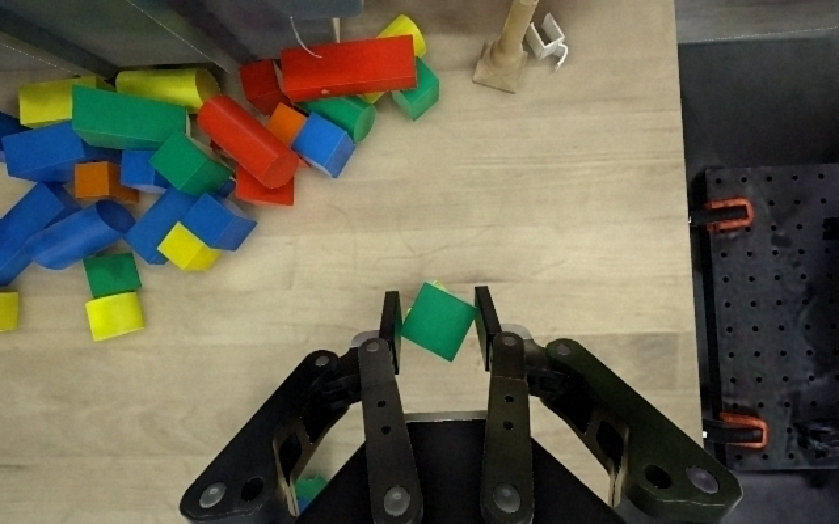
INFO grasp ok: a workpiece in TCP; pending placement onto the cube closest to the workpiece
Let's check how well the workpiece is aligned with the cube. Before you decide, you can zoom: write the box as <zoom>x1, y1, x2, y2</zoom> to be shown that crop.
<zoom>350, 220, 500, 370</zoom>
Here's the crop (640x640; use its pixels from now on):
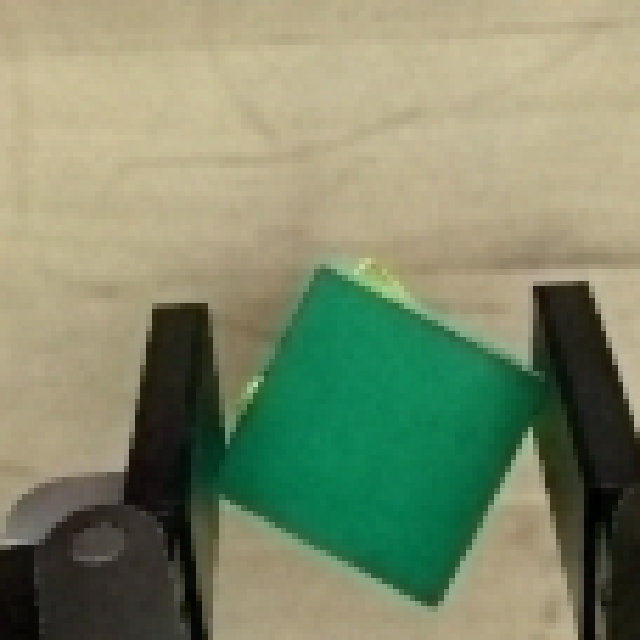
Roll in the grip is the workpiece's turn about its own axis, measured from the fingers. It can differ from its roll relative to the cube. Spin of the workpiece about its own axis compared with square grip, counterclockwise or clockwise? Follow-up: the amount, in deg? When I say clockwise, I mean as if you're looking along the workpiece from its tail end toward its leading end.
30° clockwise
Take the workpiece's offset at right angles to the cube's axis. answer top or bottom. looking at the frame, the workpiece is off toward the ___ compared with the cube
top
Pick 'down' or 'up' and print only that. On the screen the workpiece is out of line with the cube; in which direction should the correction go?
down
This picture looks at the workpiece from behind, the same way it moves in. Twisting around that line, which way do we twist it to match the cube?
Clockwise.
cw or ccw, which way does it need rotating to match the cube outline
cw
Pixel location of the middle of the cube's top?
(381, 413)
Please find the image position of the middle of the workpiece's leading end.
(374, 404)
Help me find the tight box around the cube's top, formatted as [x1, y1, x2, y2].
[228, 259, 535, 568]
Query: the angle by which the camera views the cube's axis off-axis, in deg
8
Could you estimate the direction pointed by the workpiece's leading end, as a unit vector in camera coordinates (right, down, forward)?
[0.04, 0.04, 1.00]
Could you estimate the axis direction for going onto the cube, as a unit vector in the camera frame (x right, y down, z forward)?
[0.04, 0.04, 1.00]
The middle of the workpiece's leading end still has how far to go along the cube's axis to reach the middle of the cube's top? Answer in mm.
Can't tell exactly when looking along the axis: roughly 0 to 7 mm. A side view would help.
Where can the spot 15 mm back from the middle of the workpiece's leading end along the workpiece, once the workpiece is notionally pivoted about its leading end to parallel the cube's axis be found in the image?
(377, 419)
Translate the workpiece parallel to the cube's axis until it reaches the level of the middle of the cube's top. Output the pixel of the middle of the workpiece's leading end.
(374, 401)
